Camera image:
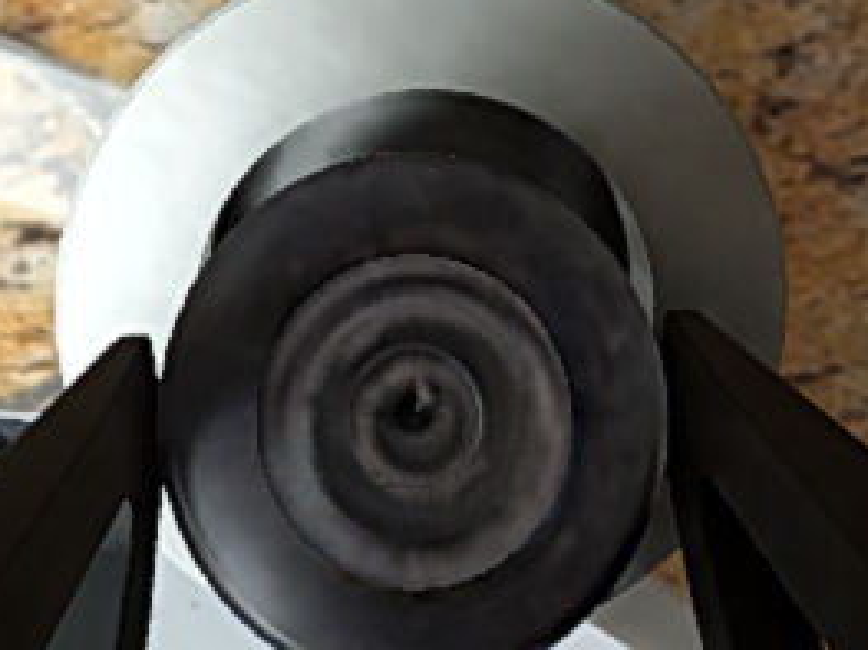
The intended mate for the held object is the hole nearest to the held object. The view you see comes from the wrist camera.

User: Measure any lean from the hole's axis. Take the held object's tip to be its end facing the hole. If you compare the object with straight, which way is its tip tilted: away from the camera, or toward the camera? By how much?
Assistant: Away from the camera, 21.7 degrees

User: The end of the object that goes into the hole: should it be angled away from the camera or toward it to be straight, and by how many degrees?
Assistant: Toward the camera, 21.7°

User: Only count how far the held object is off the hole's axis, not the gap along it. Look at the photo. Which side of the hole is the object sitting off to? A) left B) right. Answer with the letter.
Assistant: A

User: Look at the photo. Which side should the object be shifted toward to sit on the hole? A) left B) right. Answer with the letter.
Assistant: B

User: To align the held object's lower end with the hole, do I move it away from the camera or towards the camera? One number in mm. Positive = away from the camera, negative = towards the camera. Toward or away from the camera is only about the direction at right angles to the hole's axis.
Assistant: -3.9

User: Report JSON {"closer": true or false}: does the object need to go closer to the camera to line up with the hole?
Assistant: {"closer": true}
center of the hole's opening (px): (424, 315)
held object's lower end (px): (411, 400)
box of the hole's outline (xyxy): [193, 89, 654, 531]
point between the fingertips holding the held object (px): (410, 371)
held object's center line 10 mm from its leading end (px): (412, 409)
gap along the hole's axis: 11.7 mm
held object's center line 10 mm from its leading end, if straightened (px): (415, 451)
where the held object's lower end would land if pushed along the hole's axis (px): (407, 352)
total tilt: 21.7°
